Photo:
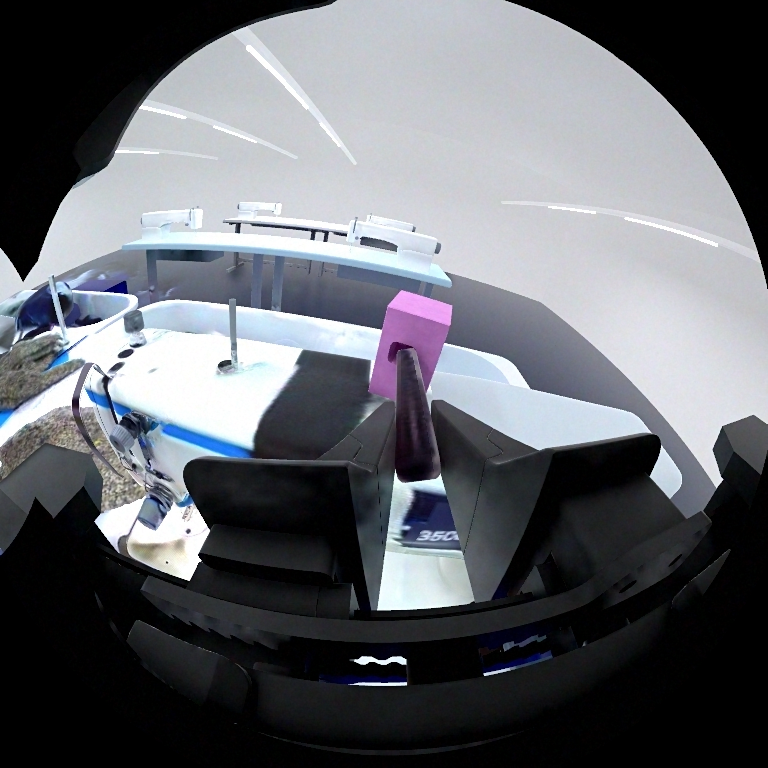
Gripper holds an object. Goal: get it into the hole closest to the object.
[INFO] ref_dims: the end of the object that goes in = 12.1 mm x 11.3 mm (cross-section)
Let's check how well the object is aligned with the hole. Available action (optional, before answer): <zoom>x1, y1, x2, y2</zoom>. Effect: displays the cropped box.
<zoom>370, 310, 470, 410</zoom>
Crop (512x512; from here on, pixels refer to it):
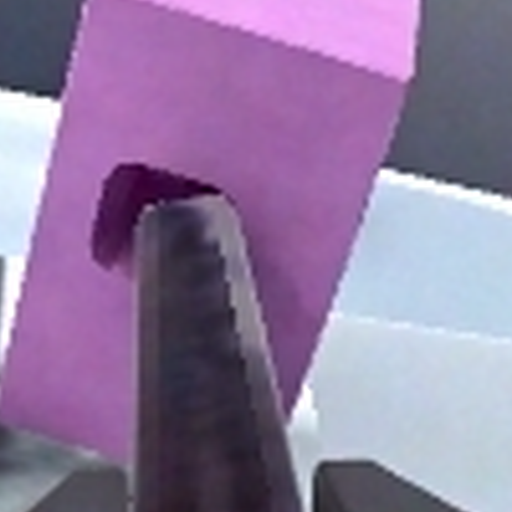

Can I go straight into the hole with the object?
Not yet. Swing the object's back end 11° left and 5° away from the camera, pivoting on its leading end. Twist it 23° clockwise, as seen from its back end. Shift the object 3 mm left and 2 mm away from the camera. Then slide it straight in.

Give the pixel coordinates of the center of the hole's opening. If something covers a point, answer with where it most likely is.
(161, 230)

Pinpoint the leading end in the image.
(190, 236)

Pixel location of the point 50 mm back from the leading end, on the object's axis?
(215, 496)

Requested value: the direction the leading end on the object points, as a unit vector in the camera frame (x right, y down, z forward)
[0.03, -0.51, 0.86]

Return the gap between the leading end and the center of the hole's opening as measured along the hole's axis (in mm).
3 mm

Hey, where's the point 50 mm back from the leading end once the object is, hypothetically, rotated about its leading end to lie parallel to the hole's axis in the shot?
(85, 493)

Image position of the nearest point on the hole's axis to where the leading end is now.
(156, 241)
